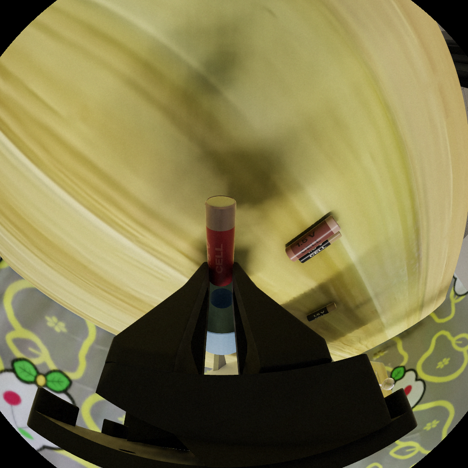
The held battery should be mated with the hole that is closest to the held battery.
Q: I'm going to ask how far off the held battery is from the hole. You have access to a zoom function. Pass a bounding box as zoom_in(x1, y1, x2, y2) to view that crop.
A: zoom_in(150, 160, 310, 320)
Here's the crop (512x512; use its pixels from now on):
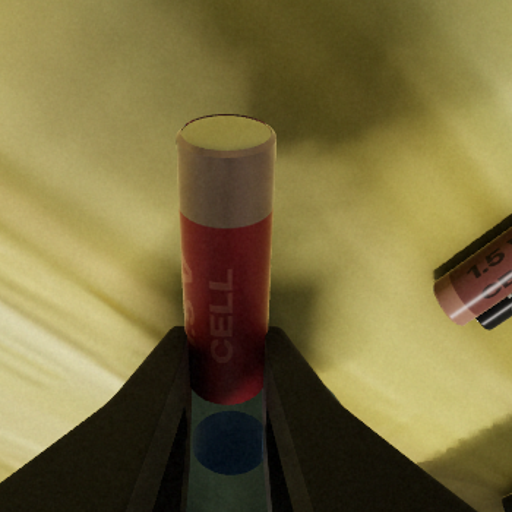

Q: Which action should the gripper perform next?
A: Swing the held battery's tail end 6° nearer to the camera, pivoting on its leading end. Move the held battery 2.1 mm further from the camera. Then guide it straight in.

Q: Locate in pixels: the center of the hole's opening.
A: (230, 441)

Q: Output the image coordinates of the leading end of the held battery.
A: (226, 382)

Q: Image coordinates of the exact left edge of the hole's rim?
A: (191, 441)

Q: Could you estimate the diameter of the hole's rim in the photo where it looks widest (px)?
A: 78

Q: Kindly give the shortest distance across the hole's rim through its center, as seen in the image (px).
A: 64

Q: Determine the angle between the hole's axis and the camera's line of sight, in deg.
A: 33

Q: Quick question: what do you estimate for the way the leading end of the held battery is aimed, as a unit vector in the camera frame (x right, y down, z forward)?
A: [-0.04, 0.84, 0.55]

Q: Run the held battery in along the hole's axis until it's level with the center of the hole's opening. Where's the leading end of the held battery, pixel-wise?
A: (227, 450)
